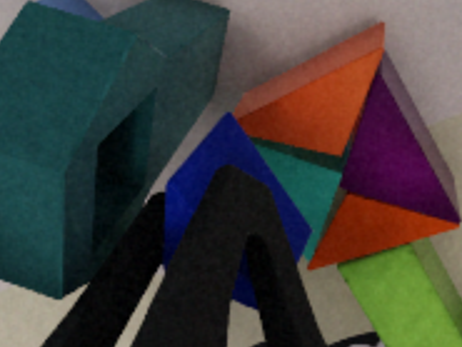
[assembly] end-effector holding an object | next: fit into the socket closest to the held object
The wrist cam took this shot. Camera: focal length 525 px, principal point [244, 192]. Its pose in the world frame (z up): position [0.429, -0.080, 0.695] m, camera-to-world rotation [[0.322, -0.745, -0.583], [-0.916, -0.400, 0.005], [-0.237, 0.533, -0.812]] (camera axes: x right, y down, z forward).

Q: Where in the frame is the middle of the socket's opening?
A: [125, 168]
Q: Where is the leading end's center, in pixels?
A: [194, 189]
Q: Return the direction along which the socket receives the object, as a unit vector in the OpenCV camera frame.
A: [-0.95, -0.31, 0.08]
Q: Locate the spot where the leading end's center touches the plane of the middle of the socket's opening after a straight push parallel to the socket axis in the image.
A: [128, 168]
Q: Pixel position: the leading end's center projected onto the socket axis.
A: [192, 190]
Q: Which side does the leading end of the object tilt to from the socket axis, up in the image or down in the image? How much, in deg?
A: up, 3°
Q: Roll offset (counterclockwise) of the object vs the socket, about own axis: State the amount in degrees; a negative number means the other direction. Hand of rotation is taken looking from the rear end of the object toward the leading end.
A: 8
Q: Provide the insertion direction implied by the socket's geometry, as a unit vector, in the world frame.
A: [-0.12, 0.99, 0.00]
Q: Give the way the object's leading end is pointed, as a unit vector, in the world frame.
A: [-0.15, 0.98, -0.14]
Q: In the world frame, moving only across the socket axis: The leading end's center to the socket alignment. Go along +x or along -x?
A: +x
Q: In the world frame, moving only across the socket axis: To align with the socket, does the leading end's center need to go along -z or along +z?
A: +z
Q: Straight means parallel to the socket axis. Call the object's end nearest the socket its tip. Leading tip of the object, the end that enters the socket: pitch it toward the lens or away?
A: Toward the lens
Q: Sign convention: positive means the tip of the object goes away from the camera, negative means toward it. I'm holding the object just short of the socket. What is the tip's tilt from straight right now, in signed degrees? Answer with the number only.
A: 7
